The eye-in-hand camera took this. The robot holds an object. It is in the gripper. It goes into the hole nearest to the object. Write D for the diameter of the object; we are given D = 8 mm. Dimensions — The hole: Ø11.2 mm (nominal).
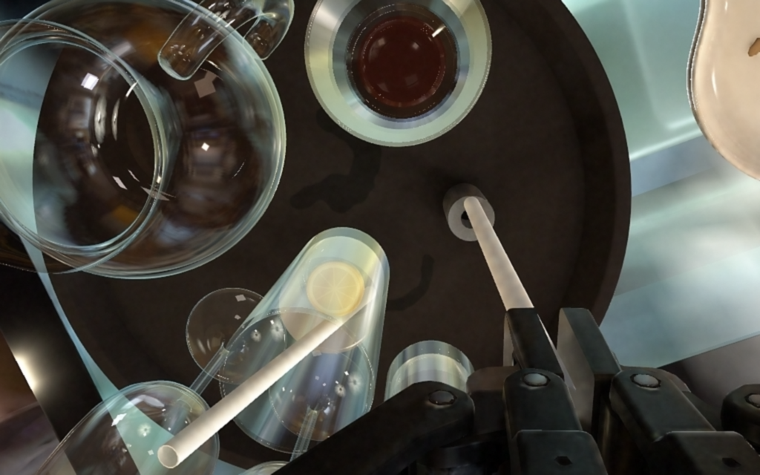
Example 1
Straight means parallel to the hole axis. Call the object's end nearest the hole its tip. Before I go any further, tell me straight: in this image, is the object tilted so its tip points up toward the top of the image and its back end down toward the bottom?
Yes
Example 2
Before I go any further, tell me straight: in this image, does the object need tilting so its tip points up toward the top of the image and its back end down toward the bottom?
No
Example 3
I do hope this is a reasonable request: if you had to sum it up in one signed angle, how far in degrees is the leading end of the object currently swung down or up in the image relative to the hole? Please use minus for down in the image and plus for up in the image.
+3°
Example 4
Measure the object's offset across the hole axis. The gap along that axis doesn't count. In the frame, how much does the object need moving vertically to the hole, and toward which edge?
9.1 mm, toward the bottom edge
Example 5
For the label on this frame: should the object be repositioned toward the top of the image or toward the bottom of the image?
Bottom
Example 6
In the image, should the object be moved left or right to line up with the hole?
Right
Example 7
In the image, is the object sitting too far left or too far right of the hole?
Left
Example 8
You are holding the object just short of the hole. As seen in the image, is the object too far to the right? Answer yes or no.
No
